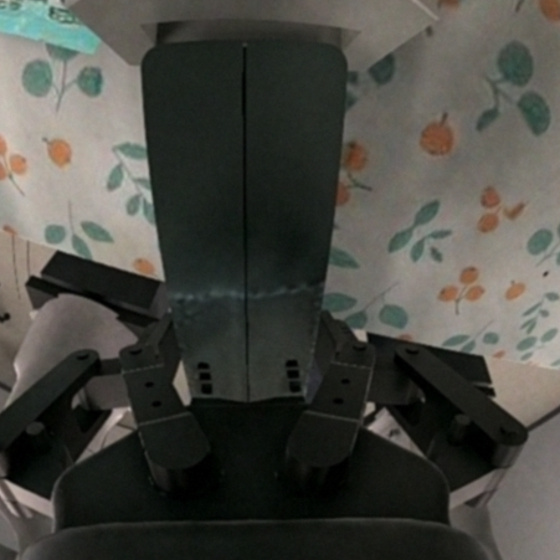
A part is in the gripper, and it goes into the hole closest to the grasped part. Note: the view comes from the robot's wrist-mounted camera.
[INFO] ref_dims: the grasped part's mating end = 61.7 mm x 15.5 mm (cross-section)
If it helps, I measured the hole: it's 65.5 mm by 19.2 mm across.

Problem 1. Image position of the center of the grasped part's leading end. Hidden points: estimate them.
(244, 42)
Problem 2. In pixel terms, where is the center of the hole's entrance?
(250, 32)
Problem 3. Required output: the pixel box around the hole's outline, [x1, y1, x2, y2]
[139, 24, 361, 51]
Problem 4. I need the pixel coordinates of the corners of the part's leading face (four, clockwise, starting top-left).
(148, 45), (340, 44), (327, 48), (161, 49)
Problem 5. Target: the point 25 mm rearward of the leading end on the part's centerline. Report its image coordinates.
(244, 117)
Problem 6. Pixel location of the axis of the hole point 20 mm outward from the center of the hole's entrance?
(249, 89)
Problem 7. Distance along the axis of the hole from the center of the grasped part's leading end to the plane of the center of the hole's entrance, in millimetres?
3.7 mm
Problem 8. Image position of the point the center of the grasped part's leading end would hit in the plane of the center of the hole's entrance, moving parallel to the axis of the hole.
(244, 32)
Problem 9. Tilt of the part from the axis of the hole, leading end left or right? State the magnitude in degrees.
1° left
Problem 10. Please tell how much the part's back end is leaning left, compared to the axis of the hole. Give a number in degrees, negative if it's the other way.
-1
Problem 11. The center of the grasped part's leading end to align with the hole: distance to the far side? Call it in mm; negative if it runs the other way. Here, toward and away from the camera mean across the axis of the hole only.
0.1
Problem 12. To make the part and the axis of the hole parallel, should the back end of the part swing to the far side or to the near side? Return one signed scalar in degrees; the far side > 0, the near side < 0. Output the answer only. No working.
-16
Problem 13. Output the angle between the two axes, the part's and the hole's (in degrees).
16
